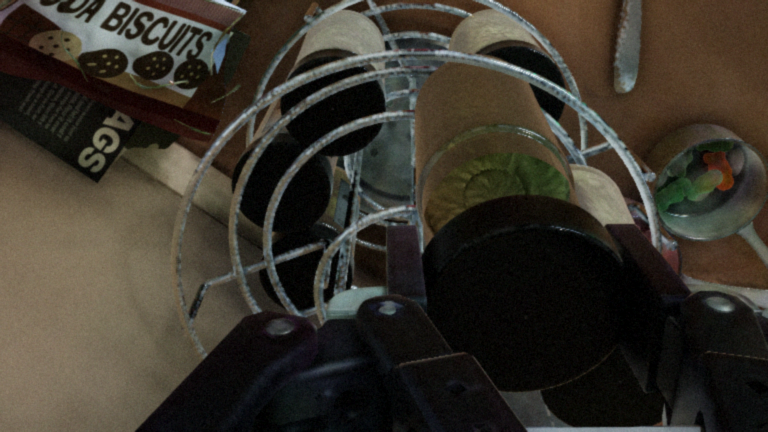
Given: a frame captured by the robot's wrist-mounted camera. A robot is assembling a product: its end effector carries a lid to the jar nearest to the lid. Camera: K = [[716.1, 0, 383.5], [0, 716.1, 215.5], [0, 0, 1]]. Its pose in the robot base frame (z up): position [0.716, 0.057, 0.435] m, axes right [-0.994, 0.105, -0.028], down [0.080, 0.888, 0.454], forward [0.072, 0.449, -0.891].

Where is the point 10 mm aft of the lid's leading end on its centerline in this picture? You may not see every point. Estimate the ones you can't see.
[523, 309]

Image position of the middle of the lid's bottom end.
[516, 281]

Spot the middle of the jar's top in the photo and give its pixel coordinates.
[496, 202]

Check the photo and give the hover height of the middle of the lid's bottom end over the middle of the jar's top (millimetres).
39 mm

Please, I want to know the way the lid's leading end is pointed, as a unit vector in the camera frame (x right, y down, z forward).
[0.00, -0.53, 0.85]

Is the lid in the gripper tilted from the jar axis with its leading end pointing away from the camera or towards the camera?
Towards

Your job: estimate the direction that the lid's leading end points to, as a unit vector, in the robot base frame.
[0.02, -0.09, -1.00]

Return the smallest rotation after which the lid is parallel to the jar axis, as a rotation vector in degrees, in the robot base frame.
[5, 1, 0]

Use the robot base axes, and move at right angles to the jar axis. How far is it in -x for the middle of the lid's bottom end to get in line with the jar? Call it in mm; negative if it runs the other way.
0

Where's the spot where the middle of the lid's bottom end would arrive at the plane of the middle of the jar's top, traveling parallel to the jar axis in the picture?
[496, 204]

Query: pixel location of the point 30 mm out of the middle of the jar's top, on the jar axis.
[510, 258]

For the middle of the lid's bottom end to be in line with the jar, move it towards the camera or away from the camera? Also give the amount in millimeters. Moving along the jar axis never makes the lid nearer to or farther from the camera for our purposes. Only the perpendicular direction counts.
0 mm
